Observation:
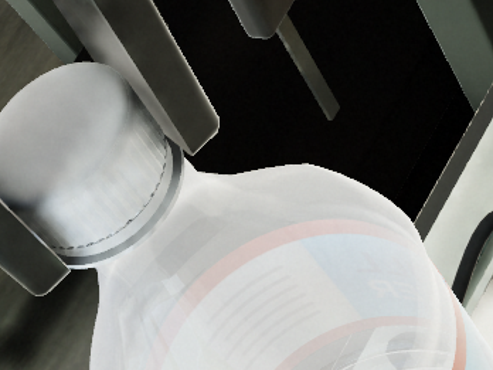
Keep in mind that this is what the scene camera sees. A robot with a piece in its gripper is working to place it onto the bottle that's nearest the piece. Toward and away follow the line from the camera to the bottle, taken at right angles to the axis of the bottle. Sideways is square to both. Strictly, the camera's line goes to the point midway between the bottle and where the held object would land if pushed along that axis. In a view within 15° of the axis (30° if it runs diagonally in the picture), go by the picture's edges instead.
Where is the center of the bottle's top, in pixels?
(152, 227)
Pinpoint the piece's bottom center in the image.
(104, 193)
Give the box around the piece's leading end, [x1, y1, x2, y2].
[29, 119, 185, 269]
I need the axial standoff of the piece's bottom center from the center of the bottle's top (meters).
0.0121
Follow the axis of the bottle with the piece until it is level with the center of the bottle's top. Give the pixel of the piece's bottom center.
(146, 234)
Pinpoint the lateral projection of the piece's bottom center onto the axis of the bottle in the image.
(110, 184)
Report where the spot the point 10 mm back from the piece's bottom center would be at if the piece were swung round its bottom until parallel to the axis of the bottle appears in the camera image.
(66, 155)
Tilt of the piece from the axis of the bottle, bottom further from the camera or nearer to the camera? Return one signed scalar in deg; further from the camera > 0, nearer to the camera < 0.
7
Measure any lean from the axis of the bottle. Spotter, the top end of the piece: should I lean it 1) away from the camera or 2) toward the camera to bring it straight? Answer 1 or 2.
1
